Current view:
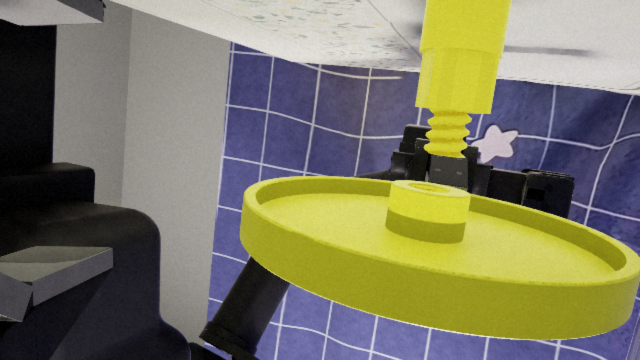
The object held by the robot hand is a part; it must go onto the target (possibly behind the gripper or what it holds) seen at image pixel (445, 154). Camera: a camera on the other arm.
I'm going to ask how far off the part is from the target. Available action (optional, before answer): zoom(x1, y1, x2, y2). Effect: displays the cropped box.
zoom(350, 130, 520, 300)
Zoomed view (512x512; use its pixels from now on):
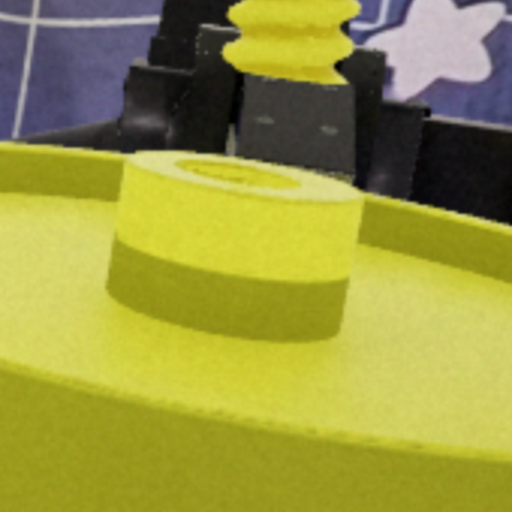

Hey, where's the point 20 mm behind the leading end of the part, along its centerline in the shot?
[224, 284]

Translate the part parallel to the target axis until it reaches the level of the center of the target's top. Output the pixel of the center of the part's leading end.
[258, 73]

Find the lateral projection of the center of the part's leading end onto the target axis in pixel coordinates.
[272, 173]

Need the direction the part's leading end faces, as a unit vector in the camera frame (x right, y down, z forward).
[0.13, -0.98, -0.16]

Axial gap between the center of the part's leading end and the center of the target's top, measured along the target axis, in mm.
18 mm

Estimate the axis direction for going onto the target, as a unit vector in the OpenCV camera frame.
[0.12, -0.98, -0.15]

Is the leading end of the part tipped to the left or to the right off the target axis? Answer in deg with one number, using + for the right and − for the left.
1

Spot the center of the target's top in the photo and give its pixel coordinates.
[288, 75]

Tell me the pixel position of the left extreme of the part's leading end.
[126, 155]

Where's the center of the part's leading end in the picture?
[243, 174]

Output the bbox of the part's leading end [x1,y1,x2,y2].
[126, 150, 364, 201]
